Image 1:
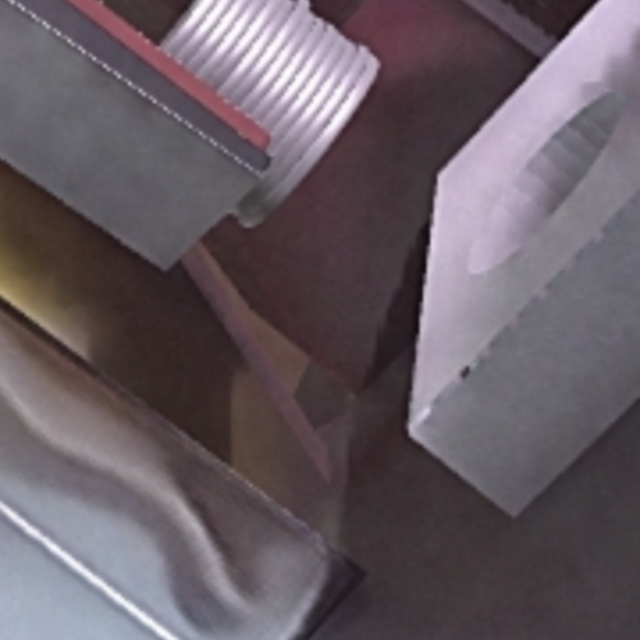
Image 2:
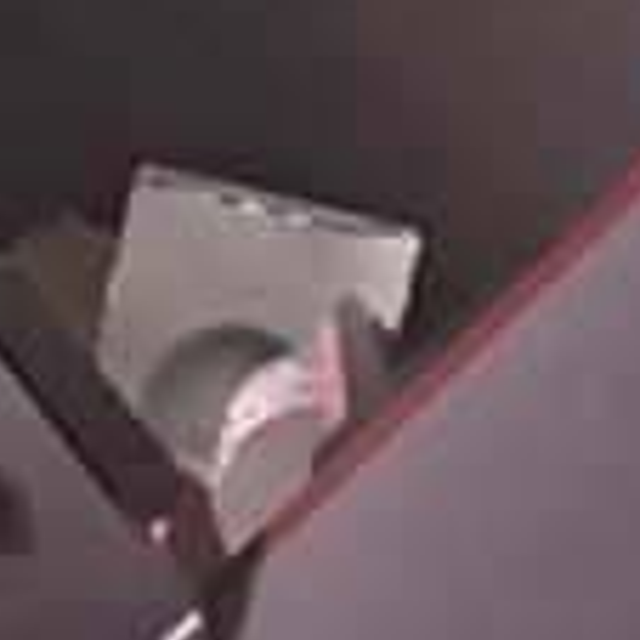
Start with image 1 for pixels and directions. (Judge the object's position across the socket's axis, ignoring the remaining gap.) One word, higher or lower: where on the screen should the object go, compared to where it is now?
higher
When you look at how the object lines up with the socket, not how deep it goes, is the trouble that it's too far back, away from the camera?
No
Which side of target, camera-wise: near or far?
Near.
